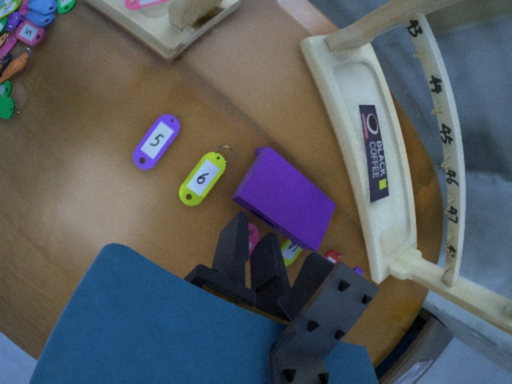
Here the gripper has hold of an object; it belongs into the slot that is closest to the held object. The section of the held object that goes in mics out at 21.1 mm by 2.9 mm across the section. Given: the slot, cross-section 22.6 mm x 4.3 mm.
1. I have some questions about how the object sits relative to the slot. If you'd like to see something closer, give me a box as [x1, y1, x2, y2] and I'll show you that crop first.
[210, 180, 310, 280]
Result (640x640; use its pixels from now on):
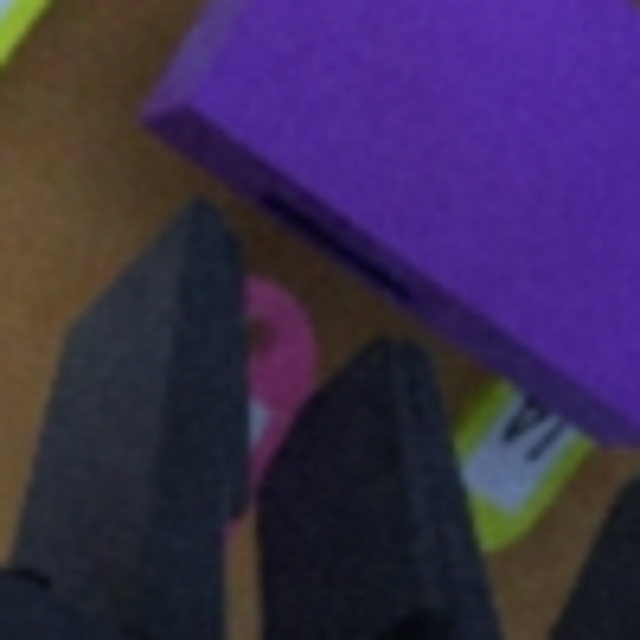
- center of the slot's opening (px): [340, 249]
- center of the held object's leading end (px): [277, 287]
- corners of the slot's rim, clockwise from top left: [253, 195], [270, 192], [424, 301], [405, 302]
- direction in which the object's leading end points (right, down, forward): [0.48, -0.82, 0.31]
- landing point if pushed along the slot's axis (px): [304, 239]

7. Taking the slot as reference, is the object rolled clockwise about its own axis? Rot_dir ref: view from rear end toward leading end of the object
yes

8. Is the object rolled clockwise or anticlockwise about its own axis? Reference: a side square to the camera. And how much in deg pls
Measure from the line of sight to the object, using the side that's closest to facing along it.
clockwise, 34°

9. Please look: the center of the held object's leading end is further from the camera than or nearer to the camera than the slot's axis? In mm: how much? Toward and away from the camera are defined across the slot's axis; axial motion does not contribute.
Hard to tell from this view: probably between 0 mm and 11 mm further. I'd look again from closer, or from another side.

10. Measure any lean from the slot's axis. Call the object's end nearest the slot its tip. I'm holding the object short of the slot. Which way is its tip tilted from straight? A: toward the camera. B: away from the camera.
A

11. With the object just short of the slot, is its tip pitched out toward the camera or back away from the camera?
Out toward the camera

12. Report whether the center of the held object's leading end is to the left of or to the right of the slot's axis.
left

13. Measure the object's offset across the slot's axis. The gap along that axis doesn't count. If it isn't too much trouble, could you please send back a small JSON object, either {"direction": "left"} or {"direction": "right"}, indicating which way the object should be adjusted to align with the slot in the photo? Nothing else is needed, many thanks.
{"direction": "right"}
